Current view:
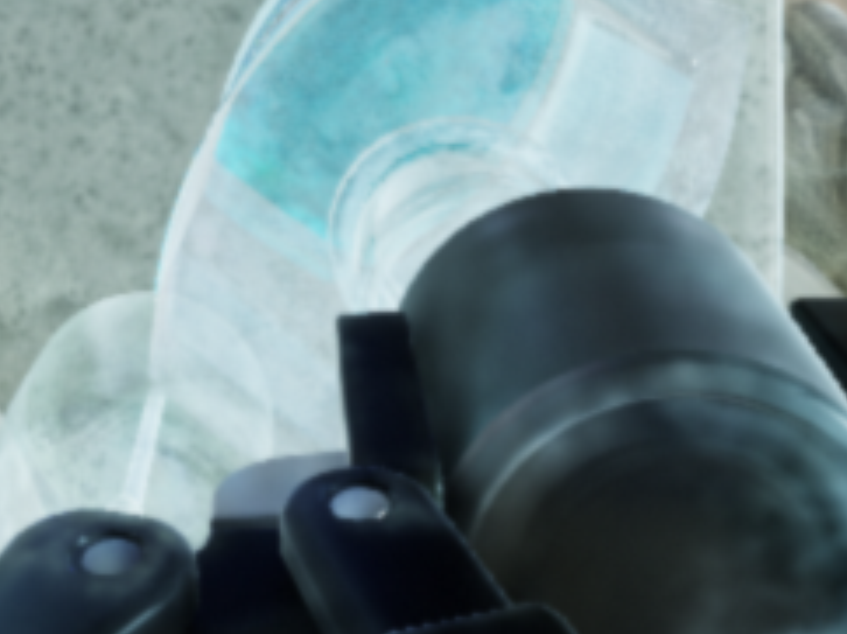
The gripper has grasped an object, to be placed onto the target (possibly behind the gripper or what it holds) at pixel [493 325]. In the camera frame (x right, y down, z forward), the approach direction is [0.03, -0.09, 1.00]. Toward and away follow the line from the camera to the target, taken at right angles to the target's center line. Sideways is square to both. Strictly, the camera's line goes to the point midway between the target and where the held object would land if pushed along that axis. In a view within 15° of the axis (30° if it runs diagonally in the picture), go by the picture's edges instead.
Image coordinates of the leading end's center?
(584, 368)
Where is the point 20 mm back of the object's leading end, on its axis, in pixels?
(623, 458)
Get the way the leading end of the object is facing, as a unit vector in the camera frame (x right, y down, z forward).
[0.03, -0.19, 0.98]
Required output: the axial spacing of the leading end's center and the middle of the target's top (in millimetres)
43
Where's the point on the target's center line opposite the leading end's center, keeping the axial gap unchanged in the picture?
(542, 447)
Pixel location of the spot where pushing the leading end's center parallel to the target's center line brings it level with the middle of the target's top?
(526, 261)
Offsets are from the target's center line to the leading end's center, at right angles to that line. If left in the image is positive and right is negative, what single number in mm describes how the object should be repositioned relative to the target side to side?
+8 mm
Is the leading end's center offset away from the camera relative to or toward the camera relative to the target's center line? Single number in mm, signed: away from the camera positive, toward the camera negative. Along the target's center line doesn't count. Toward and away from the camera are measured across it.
-6
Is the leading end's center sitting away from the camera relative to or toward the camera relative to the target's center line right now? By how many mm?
6 mm toward
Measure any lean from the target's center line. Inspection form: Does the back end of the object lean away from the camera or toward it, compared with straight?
The back end leans 5.2° away from the camera.
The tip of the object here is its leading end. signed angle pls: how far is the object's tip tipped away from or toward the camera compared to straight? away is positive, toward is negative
-5.2°
